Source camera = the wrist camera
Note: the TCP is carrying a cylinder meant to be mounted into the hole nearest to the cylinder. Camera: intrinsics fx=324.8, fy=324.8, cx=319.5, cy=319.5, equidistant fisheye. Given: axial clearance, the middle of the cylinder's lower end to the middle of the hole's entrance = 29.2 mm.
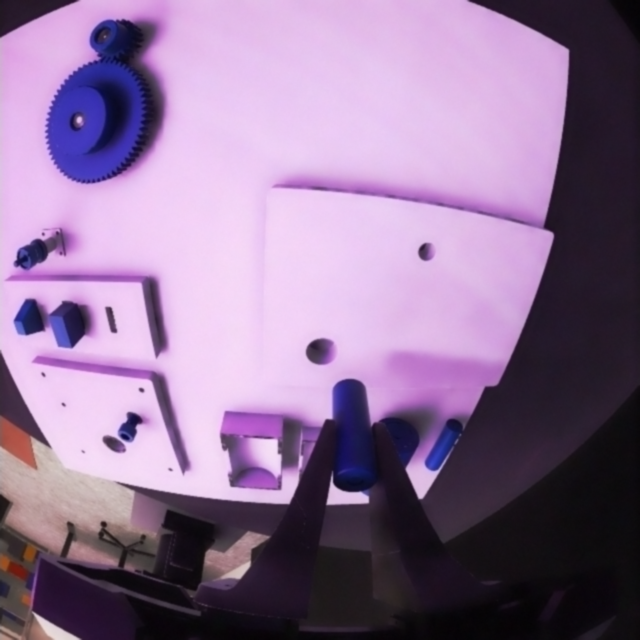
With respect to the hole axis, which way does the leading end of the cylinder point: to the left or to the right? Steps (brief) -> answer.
Leading end at (349, 391)
30 mm back along its center line: (352, 441)
If it were straight, that would be at (358, 442)
The difference has a component of 5.3 px to the left
At about 2.59 px/mm, that's 5.3 / 2.59 = 2.0 mm
Its tail end leans asin(2.0 / 30) = 4° that way, so its leading end points to the right
So: right
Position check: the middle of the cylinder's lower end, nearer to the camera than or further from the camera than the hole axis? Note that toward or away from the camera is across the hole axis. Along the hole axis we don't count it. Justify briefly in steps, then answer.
Leading end at (349, 391), hole at (322, 352)
Gap along the axis ≈ 29.2 mm
Pushed straight in, it lands at (342, 354)
Its miss has a component of 4.9 px further from the camera
Scale that way ≈ 1.54 px/mm
Offset = 4.9 / 1.54 = 3.2 mm
So: further
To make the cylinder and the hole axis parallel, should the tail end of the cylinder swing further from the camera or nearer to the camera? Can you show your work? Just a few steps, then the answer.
Leading end at (349, 391)
30 mm back along its center line: (352, 441)
If it were straight, that would be at (358, 442)
The difference has a component of 2.0 px nearer to the camera
At about 1.56 px/mm, that's 2.0 / 1.56 = 1.3 mm
Its tail end leans asin(1.3 / 30) = 2° that way, so its leading end points further from the camera
So: further
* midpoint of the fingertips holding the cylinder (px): (349, 425)
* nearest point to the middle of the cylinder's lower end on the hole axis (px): (325, 389)
